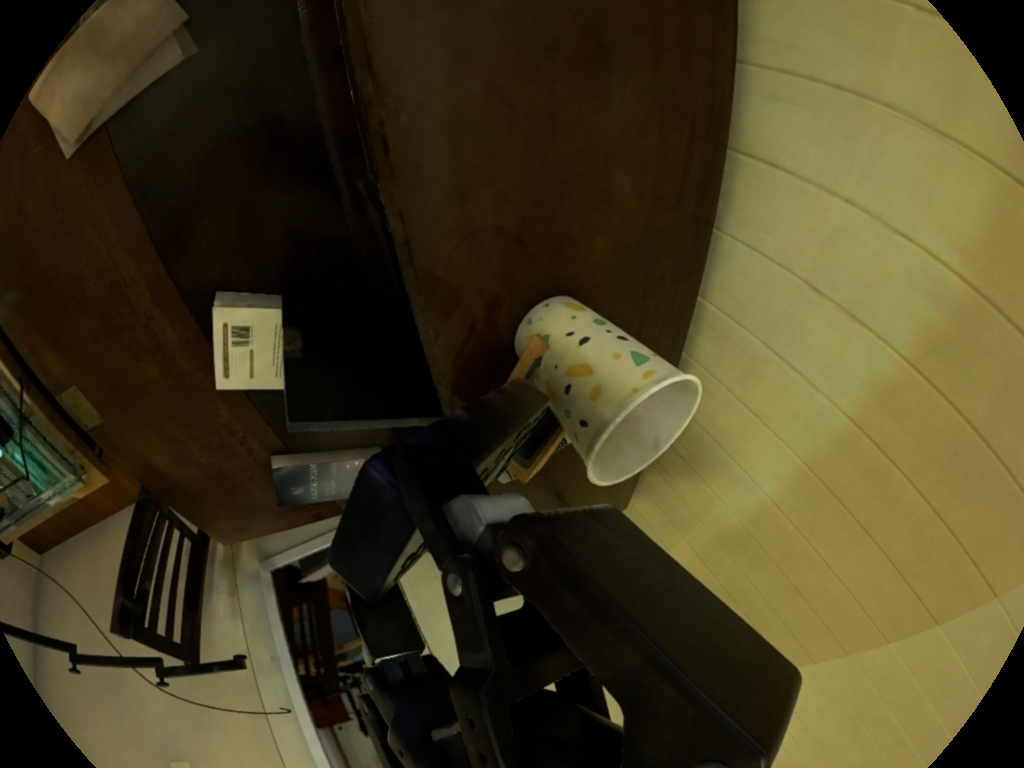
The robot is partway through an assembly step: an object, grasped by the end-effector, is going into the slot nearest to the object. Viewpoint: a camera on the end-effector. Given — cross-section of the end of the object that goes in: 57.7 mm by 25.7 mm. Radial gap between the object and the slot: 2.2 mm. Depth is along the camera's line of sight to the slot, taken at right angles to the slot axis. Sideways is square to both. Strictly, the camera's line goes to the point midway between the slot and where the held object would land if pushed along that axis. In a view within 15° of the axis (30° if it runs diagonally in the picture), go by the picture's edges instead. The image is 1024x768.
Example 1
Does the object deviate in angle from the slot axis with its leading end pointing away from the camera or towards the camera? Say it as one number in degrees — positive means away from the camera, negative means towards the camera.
8.1
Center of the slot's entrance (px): (533, 415)
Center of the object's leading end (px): (513, 422)
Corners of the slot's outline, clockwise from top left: (538, 363), (576, 392), (528, 462), (495, 434)
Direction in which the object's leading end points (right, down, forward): [0.33, -0.19, 0.92]
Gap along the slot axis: 20.8 mm
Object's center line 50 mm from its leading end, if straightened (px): (468, 451)
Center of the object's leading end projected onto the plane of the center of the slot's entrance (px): (528, 413)
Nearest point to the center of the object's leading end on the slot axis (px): (518, 424)
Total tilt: 8.8°
